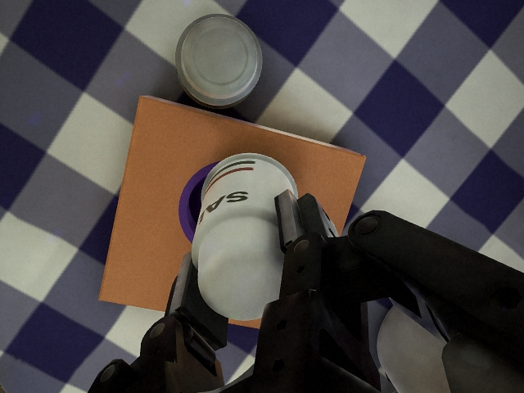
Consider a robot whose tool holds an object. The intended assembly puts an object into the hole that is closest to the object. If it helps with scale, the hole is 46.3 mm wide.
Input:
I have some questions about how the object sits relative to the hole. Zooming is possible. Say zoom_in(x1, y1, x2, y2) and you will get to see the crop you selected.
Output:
zoom_in(80, 70, 370, 360)
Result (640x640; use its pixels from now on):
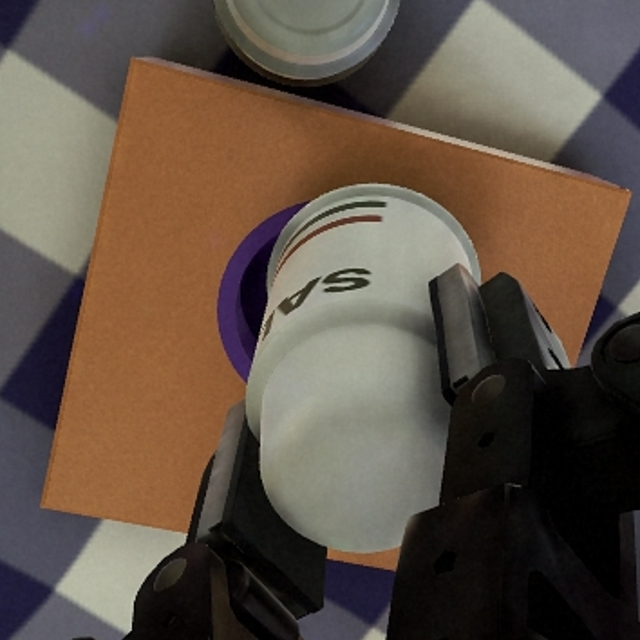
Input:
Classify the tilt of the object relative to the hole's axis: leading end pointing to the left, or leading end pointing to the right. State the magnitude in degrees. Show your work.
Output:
Leading end at x=374, y=282
50 mm back along its center line: x=365, y=404
If it were straight, that would be at x=402, y=359
The difference has a component of 36.4 px to the left
At about 6.16 px/mm, that's 36.4 / 6.16 = 5.9 mm
Its back end leans asin(5.9 / 50) = 7° that way, so its leading end points to the right
Final answer: right, 7°
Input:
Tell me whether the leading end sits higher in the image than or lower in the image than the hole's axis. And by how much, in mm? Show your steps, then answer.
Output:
Leading end at x=374, y=282, hole at x=334, y=312
Gap along the axis ≈ 20.7 mm
Pushed straight in, it lands at x=366, y=261
Its miss has a component of 49.8 px toward the top of the picture
Scale that way ≈ 4.07 px/mm
Offset = 49.8 / 4.07 = 12.2 mm
Final answer: higher, 12.2 mm
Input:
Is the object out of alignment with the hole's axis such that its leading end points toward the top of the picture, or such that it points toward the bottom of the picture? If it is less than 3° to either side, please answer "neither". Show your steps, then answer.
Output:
Leading end at x=374, y=282
50 mm back along its center line: x=365, y=404
If it were straight, that would be at x=402, y=359
The difference has a component of 46.6 px toward the bottom of the picture
At about 5.81 px/mm, that's 46.6 / 5.81 = 8.0 mm
Its back end leans asin(8.0 / 50) = 9° that way, so its leading end points toward the top of the picture
Final answer: up
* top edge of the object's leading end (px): x=373, y=181
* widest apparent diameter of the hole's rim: 195 px
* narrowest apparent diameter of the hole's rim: 185 px
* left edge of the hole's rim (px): x=235, y=315
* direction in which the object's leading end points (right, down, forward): [0.00, -0.40, 0.92]
